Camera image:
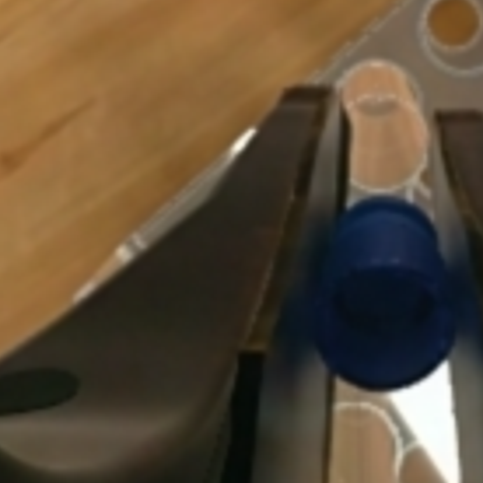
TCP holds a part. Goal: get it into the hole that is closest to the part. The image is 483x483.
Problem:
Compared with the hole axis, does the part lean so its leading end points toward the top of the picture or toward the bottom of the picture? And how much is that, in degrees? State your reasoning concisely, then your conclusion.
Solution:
Leading end at (384, 238)
10 mm back along its center line: (384, 290)
If it were straight, that would be at (385, 261)
The difference has a component of 29.7 px toward the bottom of the picture
At about 10.81 px/mm, that's 29.7 / 10.81 = 2.7 mm
Its tail end leans asin(2.7 / 10) = 16° that way, so its leading end points toward the top of the picture
So: 16° up
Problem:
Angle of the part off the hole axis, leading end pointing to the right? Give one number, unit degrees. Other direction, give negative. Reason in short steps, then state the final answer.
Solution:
Leading end at (384, 238)
10 mm back along its center line: (384, 290)
If it were straight, that would be at (385, 261)
The difference has a component of 1.2 px to the left
At about 10.56 px/mm, that's 1.2 / 10.56 = 0.1 mm
Its tail end leans asin(0.1 / 10) = 1° that way, so its leading end points to the right
So: 1
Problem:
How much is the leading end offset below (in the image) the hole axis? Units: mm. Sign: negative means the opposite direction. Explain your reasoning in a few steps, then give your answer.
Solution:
Leading end at (384, 238), hole at (380, 142)
Gap along the axis ≈ 26.5 mm
Pushed straight in, it lands at (383, 190)
Its miss has a component of 48.4 px toward the bottom of the picture
Scale that way ≈ 8.24 px/mm
Offset = 48.4 / 8.24 = 5.9 mm
So: 5.9
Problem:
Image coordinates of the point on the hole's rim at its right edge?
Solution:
(426, 142)
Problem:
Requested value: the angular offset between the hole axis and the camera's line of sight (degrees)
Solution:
8
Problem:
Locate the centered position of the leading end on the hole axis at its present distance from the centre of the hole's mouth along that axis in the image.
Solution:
(380, 179)
